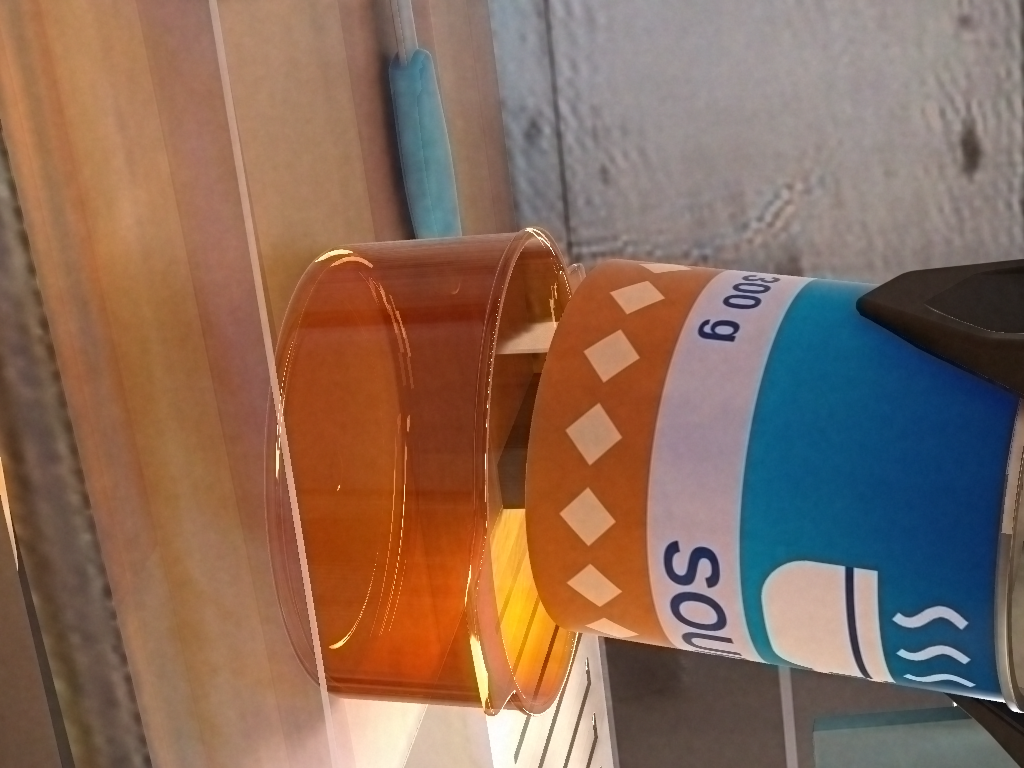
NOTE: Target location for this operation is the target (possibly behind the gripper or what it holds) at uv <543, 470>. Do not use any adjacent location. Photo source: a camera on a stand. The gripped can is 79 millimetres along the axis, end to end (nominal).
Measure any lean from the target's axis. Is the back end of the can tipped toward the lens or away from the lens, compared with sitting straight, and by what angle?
Toward the lens, 9°
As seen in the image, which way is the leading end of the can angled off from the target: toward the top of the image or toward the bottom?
top
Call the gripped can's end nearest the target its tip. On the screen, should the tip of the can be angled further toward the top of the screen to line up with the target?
No
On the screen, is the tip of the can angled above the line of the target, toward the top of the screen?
Yes
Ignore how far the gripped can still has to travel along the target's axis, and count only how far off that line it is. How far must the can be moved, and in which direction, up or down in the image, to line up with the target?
4.4 mm down
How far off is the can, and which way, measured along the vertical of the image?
4.4 mm toward the top
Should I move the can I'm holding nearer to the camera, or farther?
I should move it nearer.
